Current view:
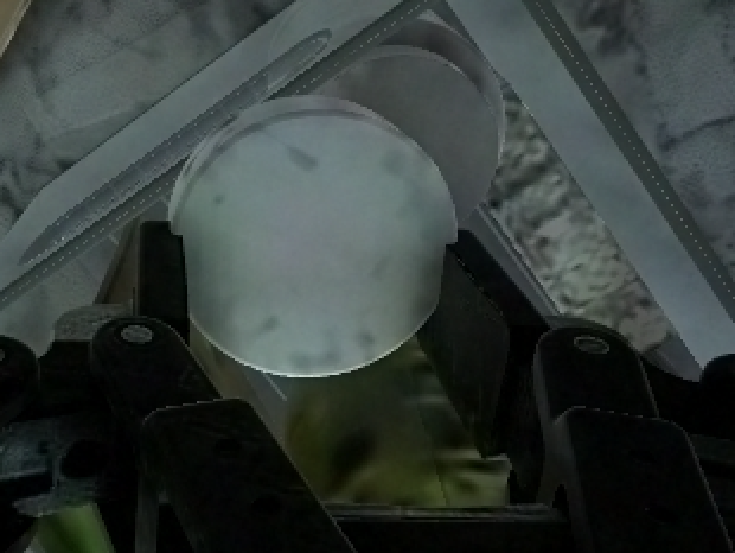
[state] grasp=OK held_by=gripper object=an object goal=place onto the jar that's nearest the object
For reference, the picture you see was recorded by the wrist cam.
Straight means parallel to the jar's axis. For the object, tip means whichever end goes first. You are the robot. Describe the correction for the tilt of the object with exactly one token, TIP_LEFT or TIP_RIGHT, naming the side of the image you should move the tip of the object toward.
TIP_RIGHT
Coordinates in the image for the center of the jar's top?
(395, 154)
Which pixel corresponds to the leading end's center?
(300, 225)
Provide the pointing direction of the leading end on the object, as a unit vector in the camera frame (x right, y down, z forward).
[0.01, -0.29, 0.96]
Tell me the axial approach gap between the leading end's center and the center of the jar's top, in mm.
34.5
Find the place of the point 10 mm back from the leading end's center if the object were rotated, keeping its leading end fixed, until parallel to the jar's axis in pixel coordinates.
(302, 246)
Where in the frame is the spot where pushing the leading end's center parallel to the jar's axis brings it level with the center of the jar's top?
(293, 168)
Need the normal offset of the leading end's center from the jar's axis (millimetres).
20.9
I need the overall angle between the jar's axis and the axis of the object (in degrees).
7
